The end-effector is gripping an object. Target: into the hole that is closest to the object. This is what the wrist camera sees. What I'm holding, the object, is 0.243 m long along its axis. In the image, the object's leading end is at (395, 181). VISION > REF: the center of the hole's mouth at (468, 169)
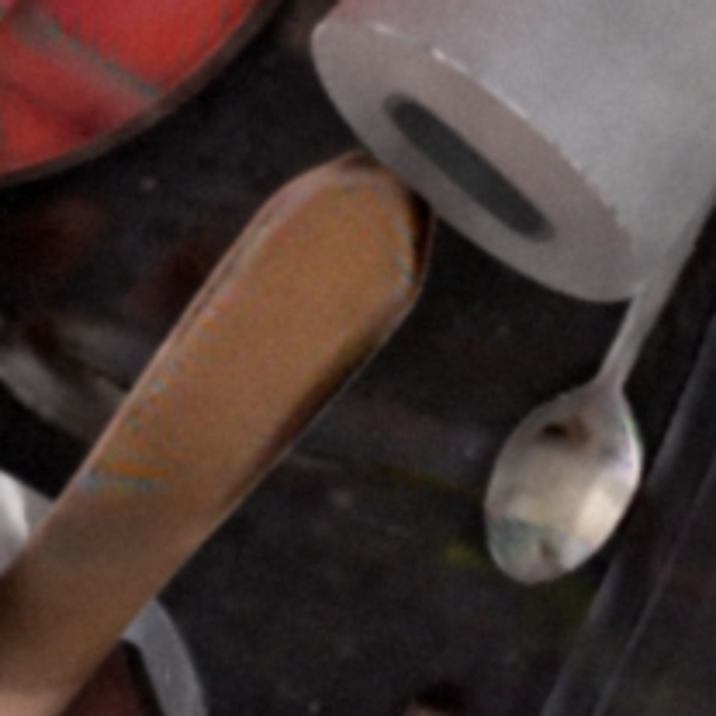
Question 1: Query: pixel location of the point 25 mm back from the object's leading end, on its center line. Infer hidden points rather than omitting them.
(298, 308)

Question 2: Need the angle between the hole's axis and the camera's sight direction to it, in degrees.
72

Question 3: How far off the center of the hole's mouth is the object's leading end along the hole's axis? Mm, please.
5.6 mm

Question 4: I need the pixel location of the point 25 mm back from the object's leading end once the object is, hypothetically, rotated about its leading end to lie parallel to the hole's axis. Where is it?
(292, 303)

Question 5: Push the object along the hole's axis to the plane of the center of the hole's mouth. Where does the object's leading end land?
(417, 155)

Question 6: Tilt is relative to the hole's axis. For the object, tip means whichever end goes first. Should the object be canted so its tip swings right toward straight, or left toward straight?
Right

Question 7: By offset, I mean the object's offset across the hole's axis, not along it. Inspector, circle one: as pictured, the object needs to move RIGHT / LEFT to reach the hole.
Right

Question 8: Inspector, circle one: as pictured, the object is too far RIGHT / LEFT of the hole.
Left

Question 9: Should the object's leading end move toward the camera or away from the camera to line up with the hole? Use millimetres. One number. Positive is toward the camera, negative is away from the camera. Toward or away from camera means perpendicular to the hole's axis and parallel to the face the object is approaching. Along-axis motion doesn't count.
11.1

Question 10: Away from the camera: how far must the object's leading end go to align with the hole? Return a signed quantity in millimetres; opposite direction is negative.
-11.1
